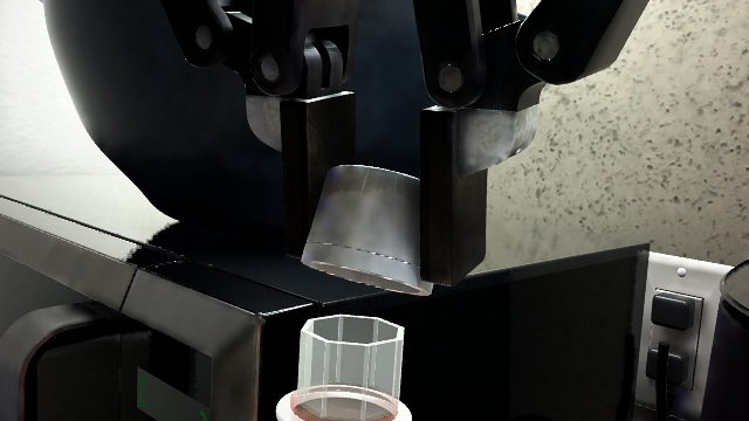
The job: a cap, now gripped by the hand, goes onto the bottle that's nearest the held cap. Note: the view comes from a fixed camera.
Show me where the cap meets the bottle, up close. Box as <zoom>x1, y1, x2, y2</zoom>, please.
<zoom>170, 121, 470, 421</zoom>
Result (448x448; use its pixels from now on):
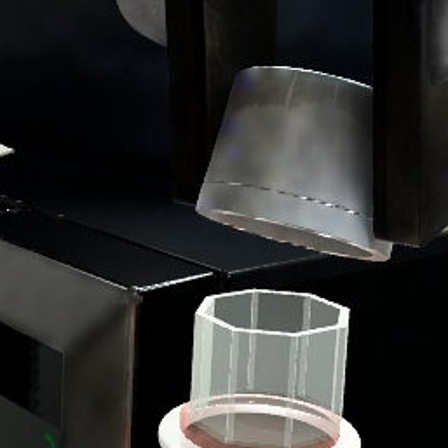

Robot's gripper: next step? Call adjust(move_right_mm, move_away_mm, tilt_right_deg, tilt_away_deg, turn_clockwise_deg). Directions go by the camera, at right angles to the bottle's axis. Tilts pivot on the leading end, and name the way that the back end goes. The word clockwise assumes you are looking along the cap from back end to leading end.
adjust(-1.9, 2.3, -11, -18, 0)
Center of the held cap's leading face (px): [291, 236]
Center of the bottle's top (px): [274, 311]
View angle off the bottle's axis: 73.3°
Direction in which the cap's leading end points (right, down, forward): [-0.24, 0.95, -0.19]
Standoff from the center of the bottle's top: 12.7 mm
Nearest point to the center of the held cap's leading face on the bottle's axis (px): [279, 232]
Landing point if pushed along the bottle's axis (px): [286, 316]
